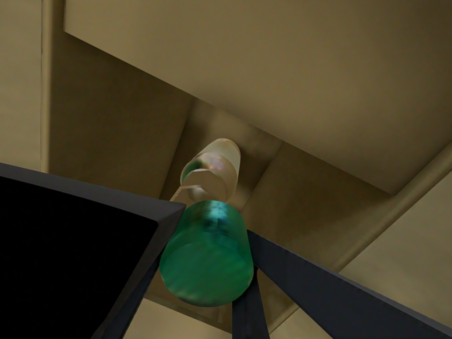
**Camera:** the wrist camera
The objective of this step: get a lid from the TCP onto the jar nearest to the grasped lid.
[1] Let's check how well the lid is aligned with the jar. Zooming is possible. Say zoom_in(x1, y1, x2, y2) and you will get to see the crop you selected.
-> zoom_in(120, 130, 290, 300)
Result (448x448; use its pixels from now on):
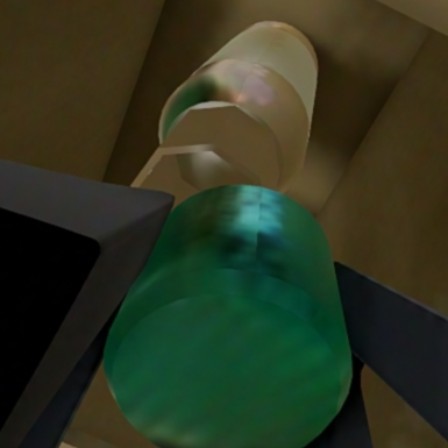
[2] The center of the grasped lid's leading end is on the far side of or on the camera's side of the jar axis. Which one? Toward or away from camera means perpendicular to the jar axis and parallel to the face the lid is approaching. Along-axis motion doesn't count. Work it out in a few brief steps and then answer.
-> Leading end at (242, 265), jar at (198, 205)
Gap along the axis ≈ 7.1 mm
Pushed straight on, it lands at (249, 239)
Its miss has a component of 14.4 px away from the camera
Scale that way ≈ 4.35 px/mm
Offset = 14.4 / 4.35 = 3.3 mm
So: Far side
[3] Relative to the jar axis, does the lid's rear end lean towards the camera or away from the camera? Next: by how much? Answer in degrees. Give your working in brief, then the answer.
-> If it were straight, the lid would be seen about 43° from end-on
It's seen about 38° from end-on
Its rear end leans 43 - 38 = 5° towards the camera, so its leading end points away from the camera
So: Towards, 5°
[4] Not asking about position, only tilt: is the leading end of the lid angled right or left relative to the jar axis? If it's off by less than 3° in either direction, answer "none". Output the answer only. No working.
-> Left
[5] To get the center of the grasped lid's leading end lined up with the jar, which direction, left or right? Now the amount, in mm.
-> Left, 11.1 mm
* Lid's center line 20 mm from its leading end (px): (232, 367)
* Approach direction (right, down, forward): [0.10, -0.35, 0.93]
